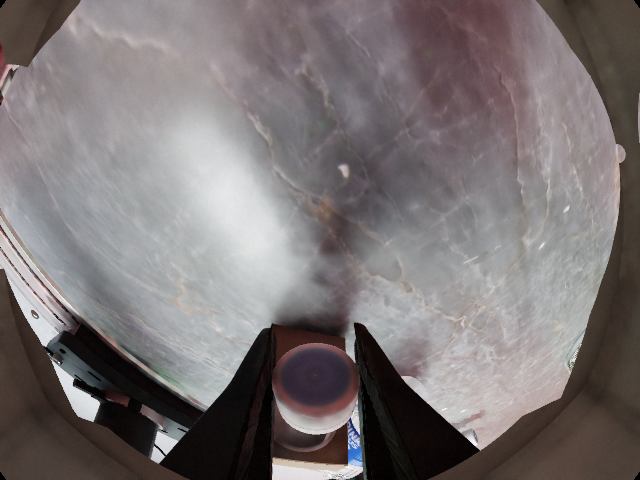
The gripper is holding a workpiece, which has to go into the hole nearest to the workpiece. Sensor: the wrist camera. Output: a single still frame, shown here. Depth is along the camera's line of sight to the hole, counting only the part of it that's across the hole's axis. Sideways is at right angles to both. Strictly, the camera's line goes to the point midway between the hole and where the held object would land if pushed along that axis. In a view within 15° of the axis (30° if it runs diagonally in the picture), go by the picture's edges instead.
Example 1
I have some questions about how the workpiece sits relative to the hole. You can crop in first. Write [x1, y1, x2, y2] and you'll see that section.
[230, 310, 400, 480]
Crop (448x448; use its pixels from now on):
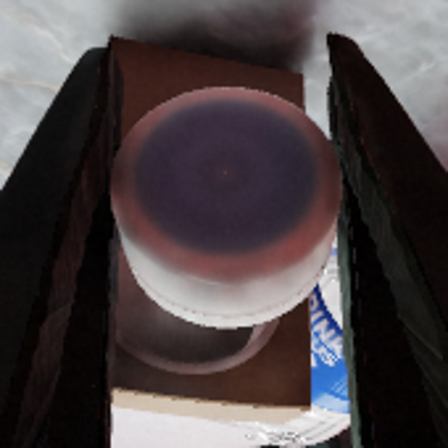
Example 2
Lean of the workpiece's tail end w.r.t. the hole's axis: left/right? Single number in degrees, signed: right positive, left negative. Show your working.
Leading end at [228, 233]
10 mm back along its center line: [226, 204]
If it were straight, that would be at [246, 204]
The difference has a component of 16.8 px left
At about 7.39 px/mm, that's 16.8 / 7.39 = 2.3 mm
Its tail end leans asin(2.3 / 10) = 13° that way, so its leading end points right
Final answer: -13
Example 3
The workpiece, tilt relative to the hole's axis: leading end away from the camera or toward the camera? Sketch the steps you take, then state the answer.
Leading end at [228, 233]
10 mm back along its center line: [226, 204]
If it were straight, that would be at [246, 204]
The difference has a component of 8.4 px toward the camera
At about 6.19 px/mm, that's 8.4 / 6.19 = 1.4 mm
Its tail end leans asin(1.4 / 10) = 8° that way, so its leading end points away from the camera
Final answer: Away
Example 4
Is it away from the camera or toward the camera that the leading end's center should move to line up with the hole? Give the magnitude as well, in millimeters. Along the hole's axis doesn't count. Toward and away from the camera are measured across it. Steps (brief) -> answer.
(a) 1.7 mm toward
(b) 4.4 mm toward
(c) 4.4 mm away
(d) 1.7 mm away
Leading end at [228, 233], hole at [188, 283]
Gap along the axis ≈ 27.4 mm
Pushed straight in, it lands at [189, 293]
Its miss has a component of 8.3 px toward the camera
Scale that way ≈ 4.97 px/mm
Offset = 8.3 / 4.97 = 1.7 mm
Final answer: d
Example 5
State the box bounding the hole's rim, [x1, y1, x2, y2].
[99, 208, 273, 363]
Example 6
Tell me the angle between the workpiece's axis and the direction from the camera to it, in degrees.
24
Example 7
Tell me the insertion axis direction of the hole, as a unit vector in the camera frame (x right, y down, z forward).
[-0.26, 0.82, 0.51]
